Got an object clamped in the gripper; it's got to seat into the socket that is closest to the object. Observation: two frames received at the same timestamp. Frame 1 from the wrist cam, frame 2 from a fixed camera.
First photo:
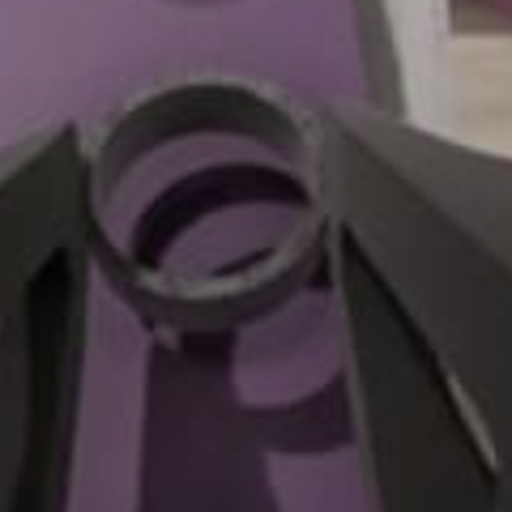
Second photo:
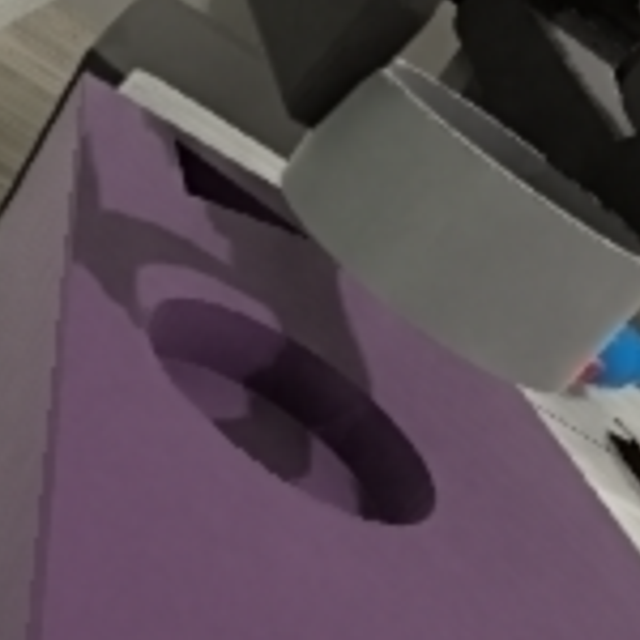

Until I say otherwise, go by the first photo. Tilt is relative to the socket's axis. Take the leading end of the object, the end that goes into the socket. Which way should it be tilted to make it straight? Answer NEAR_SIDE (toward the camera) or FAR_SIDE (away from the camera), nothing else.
FAR_SIDE

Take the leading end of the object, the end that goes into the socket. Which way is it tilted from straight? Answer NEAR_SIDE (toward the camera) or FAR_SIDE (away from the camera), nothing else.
NEAR_SIDE

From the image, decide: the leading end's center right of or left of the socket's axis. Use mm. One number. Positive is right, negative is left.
-2.4

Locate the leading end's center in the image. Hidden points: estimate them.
x=208, y=220

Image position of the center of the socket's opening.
x=233, y=260

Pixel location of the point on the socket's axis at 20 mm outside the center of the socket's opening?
x=227, y=202

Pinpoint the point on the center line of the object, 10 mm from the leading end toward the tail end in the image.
x=202, y=181

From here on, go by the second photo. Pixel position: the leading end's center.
x=426, y=272

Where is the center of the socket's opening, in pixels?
x=296, y=402

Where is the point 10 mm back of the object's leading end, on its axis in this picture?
x=509, y=167

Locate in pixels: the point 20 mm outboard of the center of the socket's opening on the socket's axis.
x=443, y=200

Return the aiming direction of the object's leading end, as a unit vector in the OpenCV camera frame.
[-0.55, 0.74, 0.39]

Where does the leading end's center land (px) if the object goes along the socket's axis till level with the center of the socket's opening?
x=320, y=415

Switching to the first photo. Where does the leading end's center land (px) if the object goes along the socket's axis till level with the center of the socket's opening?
x=215, y=261

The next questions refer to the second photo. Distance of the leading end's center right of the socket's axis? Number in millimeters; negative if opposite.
+2.2

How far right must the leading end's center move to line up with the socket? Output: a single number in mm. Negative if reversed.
-2.2
